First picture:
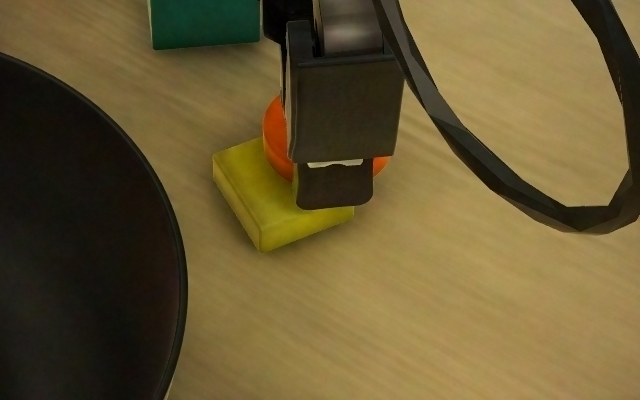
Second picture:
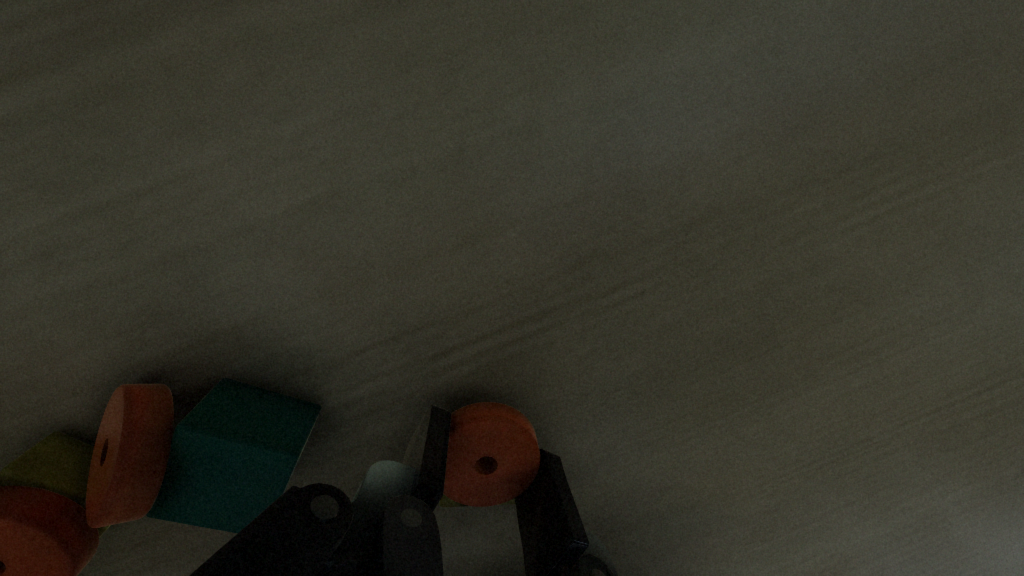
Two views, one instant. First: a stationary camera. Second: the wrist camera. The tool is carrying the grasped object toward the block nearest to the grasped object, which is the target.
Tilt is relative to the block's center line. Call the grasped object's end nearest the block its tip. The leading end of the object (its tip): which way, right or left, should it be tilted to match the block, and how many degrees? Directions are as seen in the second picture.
Left, 4.3°

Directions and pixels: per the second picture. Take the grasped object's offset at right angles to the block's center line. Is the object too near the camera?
Yes

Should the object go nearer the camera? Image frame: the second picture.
No

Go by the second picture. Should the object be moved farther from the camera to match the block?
Yes
